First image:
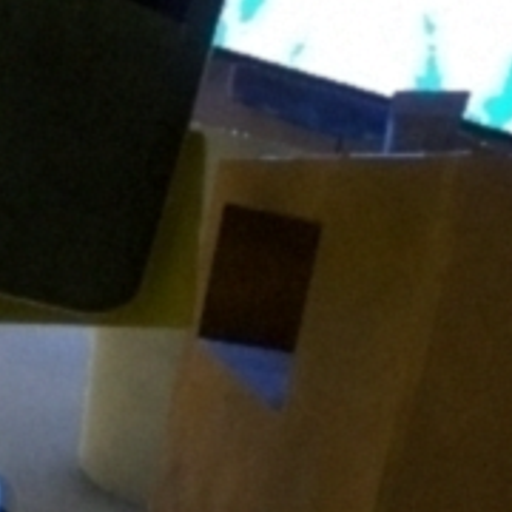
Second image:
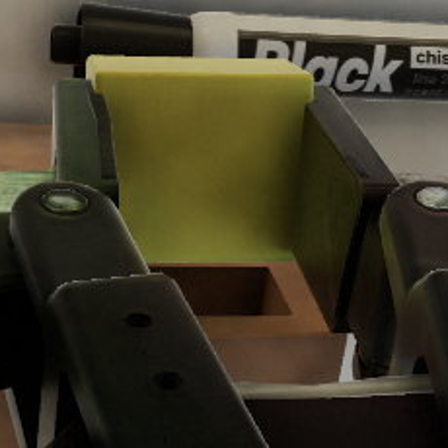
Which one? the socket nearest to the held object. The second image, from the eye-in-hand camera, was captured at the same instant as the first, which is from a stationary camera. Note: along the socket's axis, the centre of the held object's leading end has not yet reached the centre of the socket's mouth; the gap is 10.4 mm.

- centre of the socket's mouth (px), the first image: (247, 290)
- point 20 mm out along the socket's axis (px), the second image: (193, 176)
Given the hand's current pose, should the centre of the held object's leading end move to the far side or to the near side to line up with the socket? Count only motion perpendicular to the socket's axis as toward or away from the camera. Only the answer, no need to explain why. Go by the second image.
far side
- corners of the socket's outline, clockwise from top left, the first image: (224, 202), (324, 220), (280, 415), (196, 337)
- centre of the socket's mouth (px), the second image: (179, 290)
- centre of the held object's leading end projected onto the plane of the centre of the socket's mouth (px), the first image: (261, 240)
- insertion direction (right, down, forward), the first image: [0.89, 0.15, 0.44]
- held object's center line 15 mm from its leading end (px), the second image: (192, 152)
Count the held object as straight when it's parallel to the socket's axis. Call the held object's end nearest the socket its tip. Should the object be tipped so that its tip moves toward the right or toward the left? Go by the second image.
Its tip should move toward the left.
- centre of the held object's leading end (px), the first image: (163, 219)
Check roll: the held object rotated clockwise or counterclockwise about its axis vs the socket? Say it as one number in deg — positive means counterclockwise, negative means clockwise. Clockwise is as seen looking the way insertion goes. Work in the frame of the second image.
0
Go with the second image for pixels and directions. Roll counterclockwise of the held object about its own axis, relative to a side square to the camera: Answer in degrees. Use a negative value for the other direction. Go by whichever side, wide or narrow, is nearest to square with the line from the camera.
11
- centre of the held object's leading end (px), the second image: (185, 247)
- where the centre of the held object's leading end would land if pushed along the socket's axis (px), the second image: (177, 306)
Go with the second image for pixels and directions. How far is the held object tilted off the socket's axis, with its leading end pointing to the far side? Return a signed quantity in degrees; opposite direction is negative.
-7
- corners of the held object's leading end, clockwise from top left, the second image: (77, 230), (274, 231), (299, 262), (85, 263)
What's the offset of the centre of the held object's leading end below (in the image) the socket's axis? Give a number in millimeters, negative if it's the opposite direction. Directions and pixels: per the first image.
-5.5
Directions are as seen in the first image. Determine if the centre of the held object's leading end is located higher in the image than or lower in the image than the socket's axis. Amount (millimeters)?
higher, 5.5 mm
